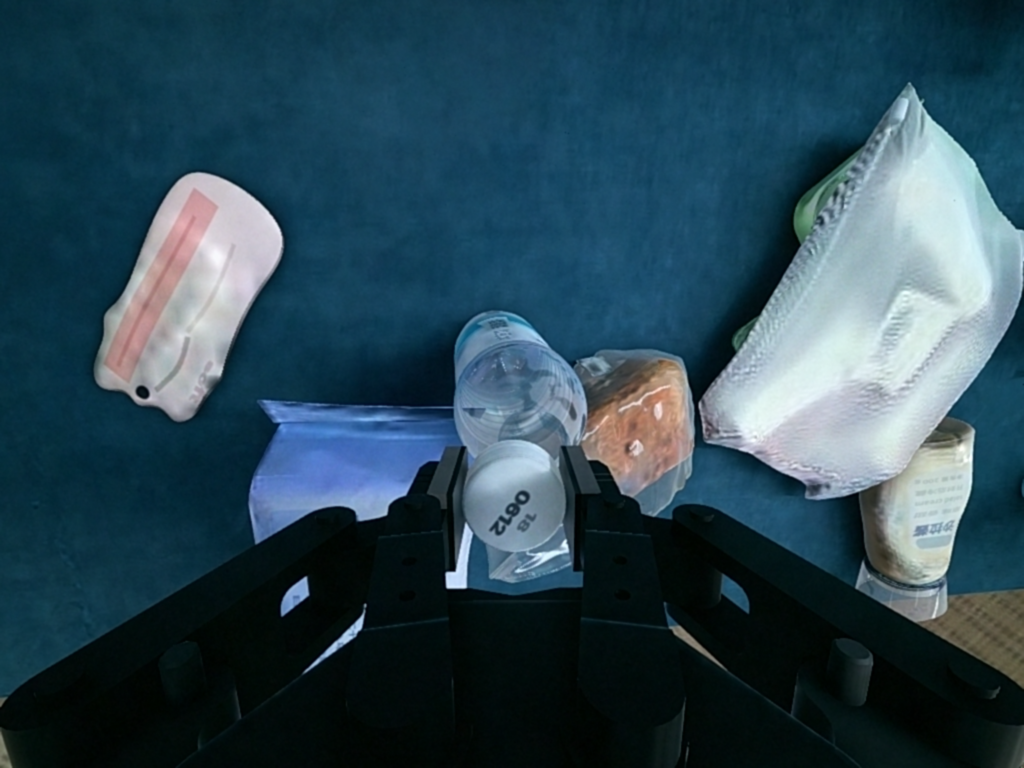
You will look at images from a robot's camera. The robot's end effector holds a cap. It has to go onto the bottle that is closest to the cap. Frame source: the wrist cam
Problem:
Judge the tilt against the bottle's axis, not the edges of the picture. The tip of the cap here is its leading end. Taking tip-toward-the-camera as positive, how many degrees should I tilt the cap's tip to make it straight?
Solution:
7.0 degrees

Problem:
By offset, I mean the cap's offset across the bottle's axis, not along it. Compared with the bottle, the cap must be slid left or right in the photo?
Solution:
Right

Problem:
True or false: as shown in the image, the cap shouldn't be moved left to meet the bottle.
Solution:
True

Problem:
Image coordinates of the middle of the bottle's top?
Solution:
(539, 458)

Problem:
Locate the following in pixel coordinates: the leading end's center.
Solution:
(513, 483)

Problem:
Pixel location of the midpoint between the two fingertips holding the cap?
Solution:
(513, 482)

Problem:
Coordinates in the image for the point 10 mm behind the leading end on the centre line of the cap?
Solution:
(513, 497)

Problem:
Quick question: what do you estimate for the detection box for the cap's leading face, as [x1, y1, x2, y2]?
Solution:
[466, 438, 560, 526]

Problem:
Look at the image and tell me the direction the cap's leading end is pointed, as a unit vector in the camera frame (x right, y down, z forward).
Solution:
[0.00, -0.22, 0.98]

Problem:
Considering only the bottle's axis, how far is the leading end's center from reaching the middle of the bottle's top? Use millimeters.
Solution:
12.0 mm

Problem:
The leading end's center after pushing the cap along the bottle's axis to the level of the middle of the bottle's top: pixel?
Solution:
(509, 466)

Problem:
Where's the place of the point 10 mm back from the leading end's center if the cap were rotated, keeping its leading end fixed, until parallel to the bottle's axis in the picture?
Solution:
(517, 499)

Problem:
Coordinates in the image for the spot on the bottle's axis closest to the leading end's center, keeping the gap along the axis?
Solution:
(546, 474)
